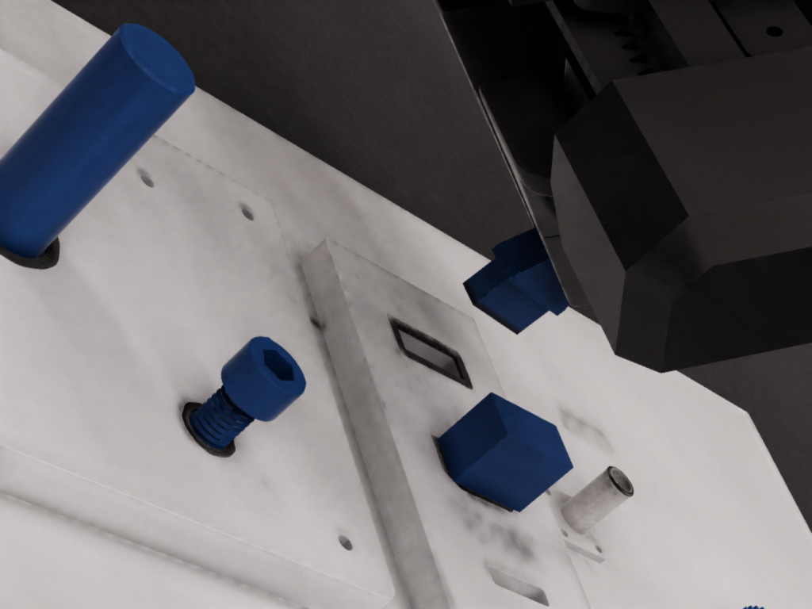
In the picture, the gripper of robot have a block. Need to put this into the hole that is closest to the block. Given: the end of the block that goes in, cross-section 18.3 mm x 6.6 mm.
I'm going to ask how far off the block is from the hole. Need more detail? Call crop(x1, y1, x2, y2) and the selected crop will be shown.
crop(370, 210, 650, 490)
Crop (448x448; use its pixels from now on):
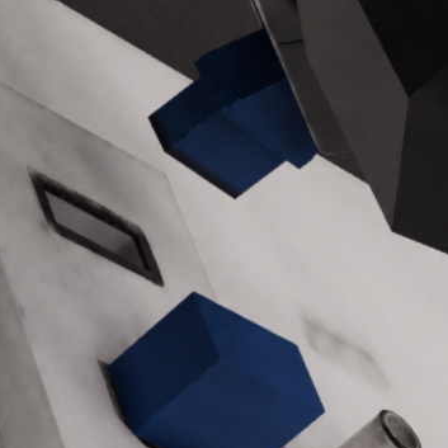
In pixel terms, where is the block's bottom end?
(191, 158)
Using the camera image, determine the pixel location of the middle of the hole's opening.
(97, 228)
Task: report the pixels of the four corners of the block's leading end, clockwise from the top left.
(147, 116), (218, 165), (235, 199), (164, 151)
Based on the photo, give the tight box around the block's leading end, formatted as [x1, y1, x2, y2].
[147, 116, 235, 199]
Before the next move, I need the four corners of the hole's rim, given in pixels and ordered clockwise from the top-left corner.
(41, 183), (136, 233), (151, 272), (55, 222)
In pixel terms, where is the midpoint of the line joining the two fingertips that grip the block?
(330, 109)
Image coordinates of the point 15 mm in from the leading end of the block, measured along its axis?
(276, 94)
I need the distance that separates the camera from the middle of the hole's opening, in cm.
40.8 cm
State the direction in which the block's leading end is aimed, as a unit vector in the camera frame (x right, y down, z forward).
[-0.76, 0.59, 0.29]
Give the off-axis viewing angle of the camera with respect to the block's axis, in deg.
75°
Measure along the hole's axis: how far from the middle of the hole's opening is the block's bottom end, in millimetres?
16.8 mm
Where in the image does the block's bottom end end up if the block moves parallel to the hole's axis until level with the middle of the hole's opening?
(107, 234)
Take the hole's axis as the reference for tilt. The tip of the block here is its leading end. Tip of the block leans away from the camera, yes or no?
No
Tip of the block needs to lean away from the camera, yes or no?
Yes
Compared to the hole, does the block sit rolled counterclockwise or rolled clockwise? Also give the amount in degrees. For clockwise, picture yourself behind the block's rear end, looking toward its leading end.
counterclockwise, 7°
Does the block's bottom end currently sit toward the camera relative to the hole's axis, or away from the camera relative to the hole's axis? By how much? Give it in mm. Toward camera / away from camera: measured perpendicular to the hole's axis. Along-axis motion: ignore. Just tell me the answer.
away, 1.4 mm
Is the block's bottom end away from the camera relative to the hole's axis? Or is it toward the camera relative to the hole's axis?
away
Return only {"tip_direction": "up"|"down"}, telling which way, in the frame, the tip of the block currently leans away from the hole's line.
{"tip_direction": "up"}
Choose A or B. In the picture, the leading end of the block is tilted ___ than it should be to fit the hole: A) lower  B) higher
B
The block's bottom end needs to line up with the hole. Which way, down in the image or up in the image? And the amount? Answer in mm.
up, 1.6 mm
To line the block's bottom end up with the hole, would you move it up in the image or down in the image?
up
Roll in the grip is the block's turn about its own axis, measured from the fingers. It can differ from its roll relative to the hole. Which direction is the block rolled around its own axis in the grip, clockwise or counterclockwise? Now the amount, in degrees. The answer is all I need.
counterclockwise, 6°
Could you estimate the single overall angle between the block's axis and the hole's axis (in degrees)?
7°
